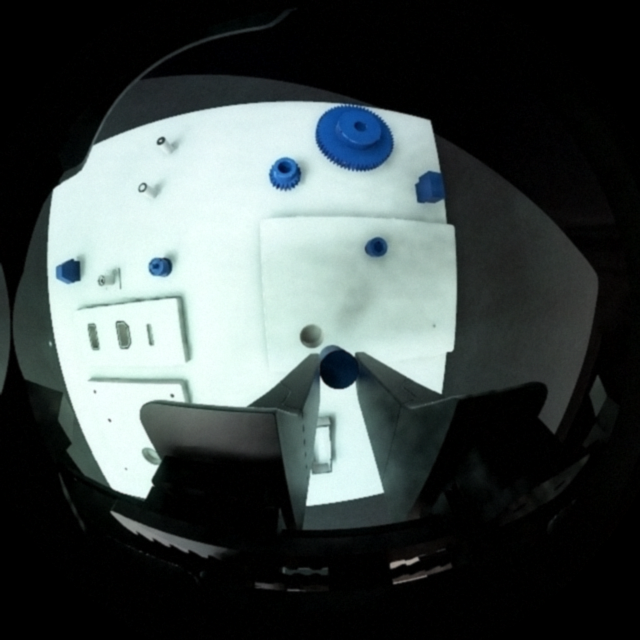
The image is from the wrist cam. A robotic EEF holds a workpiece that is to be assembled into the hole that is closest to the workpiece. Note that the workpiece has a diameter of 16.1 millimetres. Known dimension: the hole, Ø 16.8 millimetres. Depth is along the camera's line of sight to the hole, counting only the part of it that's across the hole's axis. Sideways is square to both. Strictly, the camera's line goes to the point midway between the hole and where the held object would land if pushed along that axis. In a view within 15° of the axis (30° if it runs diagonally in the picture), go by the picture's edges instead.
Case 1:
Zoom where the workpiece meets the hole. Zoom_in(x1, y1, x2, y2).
zoom_in(260, 310, 390, 440)
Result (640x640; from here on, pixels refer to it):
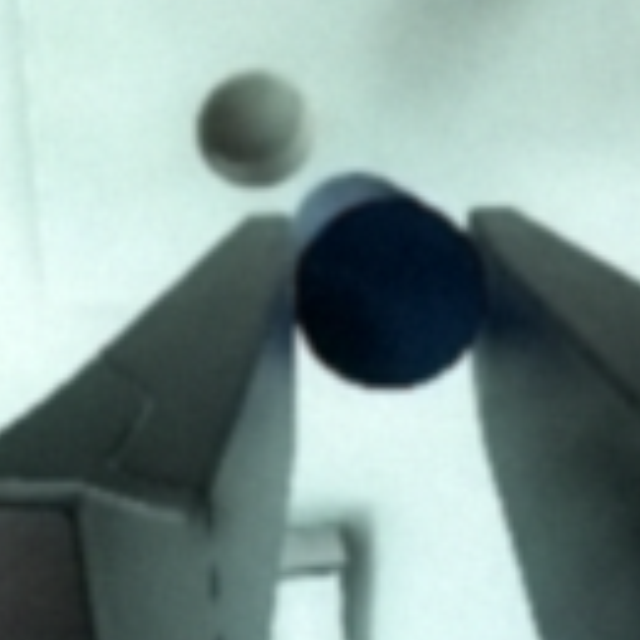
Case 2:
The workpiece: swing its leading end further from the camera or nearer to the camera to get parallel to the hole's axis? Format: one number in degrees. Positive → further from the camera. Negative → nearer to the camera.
-15
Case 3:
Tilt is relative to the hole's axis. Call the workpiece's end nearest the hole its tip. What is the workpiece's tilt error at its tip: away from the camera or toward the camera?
The tip is off by 15° away from the camera.
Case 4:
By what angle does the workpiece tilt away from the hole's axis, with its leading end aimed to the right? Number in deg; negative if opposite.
1
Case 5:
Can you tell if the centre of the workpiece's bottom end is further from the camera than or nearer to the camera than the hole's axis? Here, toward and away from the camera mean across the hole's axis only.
Further
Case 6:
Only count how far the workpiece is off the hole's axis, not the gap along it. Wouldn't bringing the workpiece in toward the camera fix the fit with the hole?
Yes
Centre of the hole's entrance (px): (257,129)
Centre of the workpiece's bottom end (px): (355,238)
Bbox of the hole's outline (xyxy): [197, 70, 317, 188]
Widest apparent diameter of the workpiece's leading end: 133 px
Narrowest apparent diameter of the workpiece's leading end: 130 px
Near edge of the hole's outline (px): (229,77)
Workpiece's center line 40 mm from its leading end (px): (382,281)
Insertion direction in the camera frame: [-0.14, -0.16, 0.98]
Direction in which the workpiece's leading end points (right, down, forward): [-0.01, 0.06, 1.00]
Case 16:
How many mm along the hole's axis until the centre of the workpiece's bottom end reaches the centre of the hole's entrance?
Unclear from nearly end-on: probably 23 to 41 mm. A side view would help.
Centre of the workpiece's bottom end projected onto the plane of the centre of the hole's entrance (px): (322,182)
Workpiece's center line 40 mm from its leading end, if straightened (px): (436,372)
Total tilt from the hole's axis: 15°
